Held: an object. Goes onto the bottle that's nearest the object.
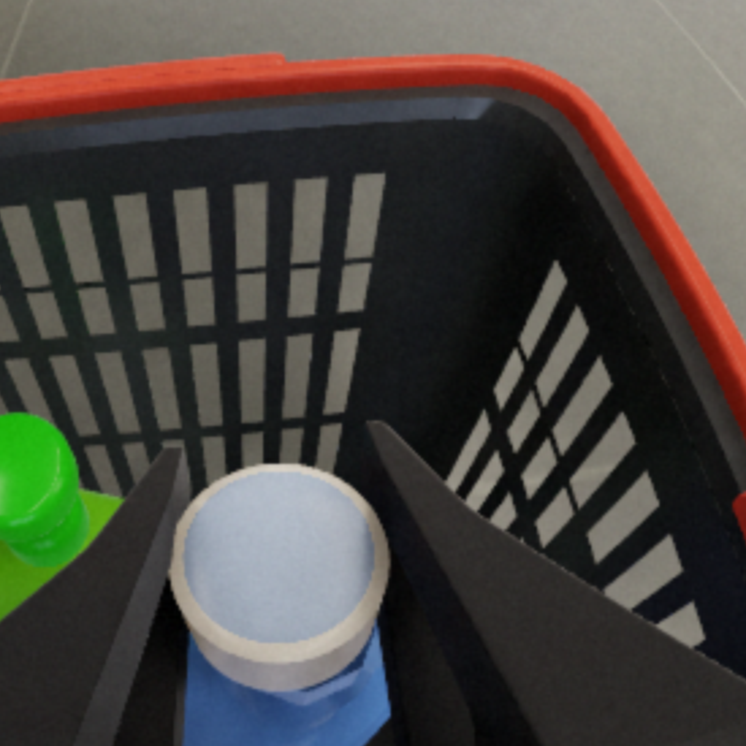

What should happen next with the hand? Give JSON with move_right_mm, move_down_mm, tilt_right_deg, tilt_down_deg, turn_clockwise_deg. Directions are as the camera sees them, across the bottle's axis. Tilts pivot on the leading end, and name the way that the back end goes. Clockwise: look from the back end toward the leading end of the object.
{"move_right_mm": 3.6, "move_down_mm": 2.1, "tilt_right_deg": 1, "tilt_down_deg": 3, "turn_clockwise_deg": 0}
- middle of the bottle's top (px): x=304, y=619
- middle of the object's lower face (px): x=281, y=603
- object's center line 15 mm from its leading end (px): x=279, y=570
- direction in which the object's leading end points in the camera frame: [0.05, 0.71, 0.70]
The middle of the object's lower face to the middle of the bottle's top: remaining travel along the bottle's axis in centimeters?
Hard to tell from nearly end-on: roughly 0.00 to 1.10 cm. A side view would settle it.
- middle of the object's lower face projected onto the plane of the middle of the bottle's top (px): x=281, y=607
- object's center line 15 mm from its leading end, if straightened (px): x=282, y=575
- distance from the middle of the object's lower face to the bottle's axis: 0.42 cm
